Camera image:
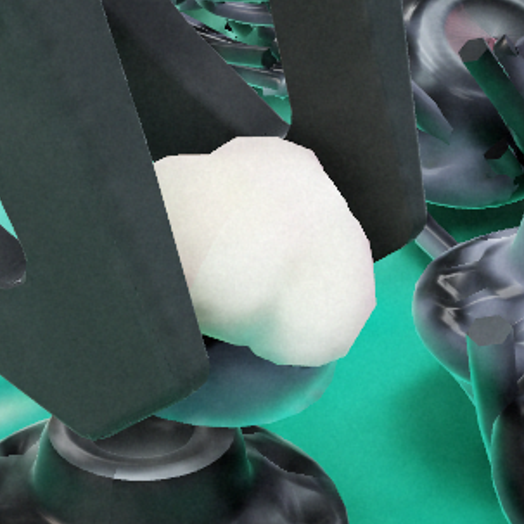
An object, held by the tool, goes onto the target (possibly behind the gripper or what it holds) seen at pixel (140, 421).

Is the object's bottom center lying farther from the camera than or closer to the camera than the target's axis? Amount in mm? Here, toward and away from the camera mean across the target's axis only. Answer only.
Farther, 1.4 mm
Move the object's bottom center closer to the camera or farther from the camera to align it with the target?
Closer
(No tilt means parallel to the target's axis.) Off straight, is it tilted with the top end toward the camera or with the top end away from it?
Top toward
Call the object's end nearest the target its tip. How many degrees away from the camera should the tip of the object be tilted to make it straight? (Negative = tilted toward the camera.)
-6°
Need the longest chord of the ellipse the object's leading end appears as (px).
273 px
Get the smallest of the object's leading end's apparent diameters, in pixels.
154 px
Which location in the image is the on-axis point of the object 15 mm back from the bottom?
(230, 202)
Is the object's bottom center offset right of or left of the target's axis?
Right
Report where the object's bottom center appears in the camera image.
(197, 342)
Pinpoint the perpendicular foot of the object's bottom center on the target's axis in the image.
(140, 349)
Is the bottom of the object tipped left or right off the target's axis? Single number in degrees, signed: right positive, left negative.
-9
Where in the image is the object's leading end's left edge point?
(64, 326)
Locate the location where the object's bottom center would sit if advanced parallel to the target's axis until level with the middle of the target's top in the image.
(195, 414)
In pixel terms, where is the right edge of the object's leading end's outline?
(334, 358)
